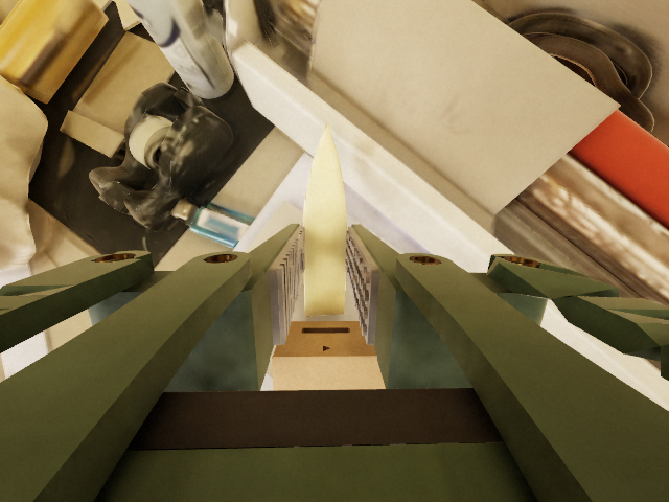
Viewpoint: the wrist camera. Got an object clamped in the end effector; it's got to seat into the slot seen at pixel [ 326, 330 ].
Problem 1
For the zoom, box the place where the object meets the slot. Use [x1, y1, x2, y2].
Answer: [200, 130, 450, 380]
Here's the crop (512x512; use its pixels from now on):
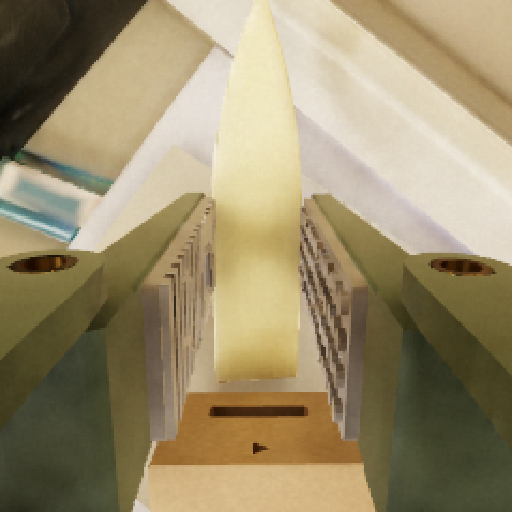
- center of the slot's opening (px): (259, 411)
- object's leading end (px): (256, 378)
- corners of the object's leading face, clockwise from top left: (215, 378), (295, 372), (298, 378), (216, 385)
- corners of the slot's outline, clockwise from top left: (210, 406), (307, 405), (309, 416), (208, 416)
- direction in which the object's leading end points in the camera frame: [-0.01, 0.98, 0.22]
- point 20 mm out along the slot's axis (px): (259, 332)
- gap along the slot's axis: 0.5 mm
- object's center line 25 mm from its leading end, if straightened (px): (257, 291)
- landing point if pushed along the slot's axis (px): (256, 380)
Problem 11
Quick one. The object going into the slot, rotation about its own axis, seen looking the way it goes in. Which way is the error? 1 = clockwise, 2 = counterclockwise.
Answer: 2
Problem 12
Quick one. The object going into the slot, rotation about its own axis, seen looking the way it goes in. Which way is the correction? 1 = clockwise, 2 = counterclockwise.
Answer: 1
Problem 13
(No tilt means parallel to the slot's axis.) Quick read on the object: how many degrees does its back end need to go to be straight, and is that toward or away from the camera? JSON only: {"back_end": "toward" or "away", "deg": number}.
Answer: {"back_end": "away", "deg": 1.7}
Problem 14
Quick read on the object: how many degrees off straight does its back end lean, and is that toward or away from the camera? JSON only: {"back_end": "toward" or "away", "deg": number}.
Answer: {"back_end": "toward", "deg": 1.7}
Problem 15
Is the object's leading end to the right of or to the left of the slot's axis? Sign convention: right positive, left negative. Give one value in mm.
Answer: -0.6
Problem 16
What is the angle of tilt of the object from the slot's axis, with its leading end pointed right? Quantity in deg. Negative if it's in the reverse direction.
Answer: 0.0
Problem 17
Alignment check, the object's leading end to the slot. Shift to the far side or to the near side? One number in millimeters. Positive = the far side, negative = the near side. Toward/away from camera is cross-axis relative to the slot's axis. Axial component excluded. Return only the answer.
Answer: -16.4
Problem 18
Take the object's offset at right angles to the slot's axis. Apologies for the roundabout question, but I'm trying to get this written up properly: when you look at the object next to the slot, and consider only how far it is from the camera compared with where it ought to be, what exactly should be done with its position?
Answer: Move it closer to the camera
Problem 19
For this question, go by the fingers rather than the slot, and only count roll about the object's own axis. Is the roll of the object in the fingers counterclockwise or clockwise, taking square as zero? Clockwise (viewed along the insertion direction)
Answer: counterclockwise
